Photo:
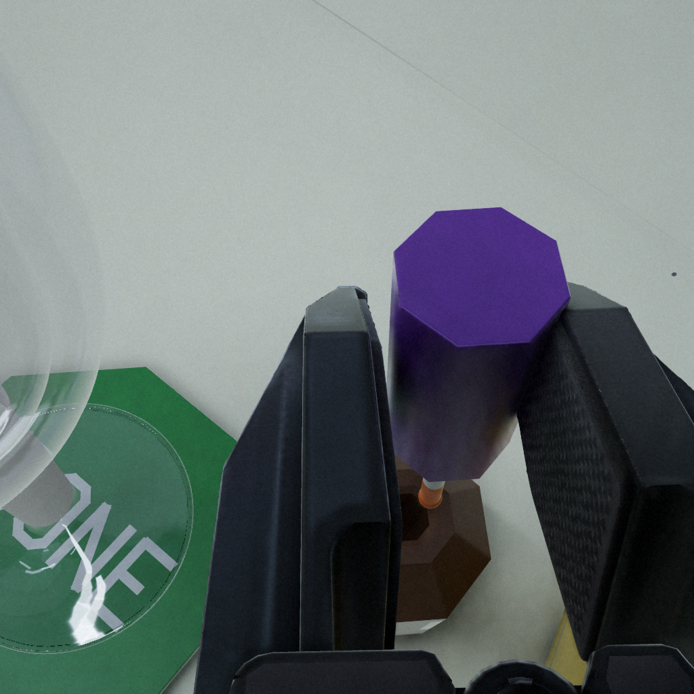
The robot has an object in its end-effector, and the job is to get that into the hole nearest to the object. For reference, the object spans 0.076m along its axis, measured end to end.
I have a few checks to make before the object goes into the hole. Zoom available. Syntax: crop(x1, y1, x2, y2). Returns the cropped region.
crop(260, 440, 470, 650)
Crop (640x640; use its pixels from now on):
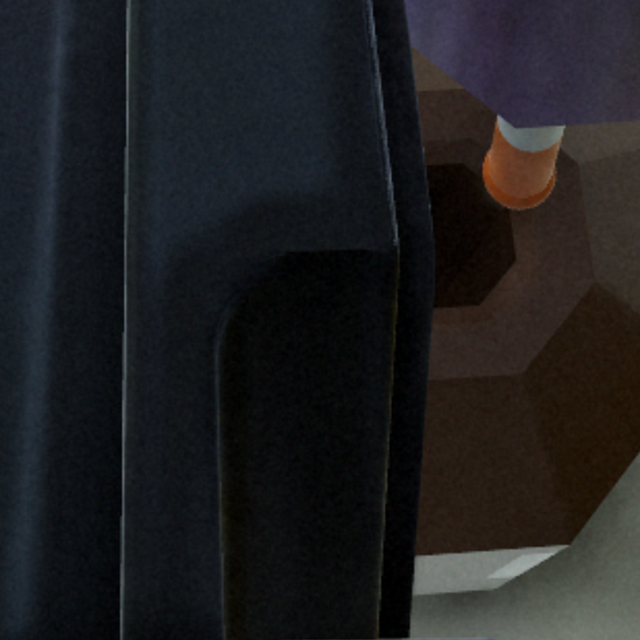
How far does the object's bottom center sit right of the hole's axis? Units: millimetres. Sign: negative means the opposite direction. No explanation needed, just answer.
0.1
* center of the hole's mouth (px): [444, 230]
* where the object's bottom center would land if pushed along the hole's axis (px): [447, 283]
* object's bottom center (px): [516, 184]
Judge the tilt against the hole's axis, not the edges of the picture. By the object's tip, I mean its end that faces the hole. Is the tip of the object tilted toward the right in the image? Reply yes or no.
yes
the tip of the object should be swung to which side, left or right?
left
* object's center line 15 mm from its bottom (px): [535, 101]
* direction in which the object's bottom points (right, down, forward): [0.02, 0.50, 0.87]
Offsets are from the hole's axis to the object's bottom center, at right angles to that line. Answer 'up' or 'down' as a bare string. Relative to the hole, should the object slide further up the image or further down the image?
up
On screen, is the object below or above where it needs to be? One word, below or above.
below
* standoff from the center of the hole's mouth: 28.9 mm
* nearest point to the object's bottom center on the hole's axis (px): [512, 122]
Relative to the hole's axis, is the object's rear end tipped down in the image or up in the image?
up
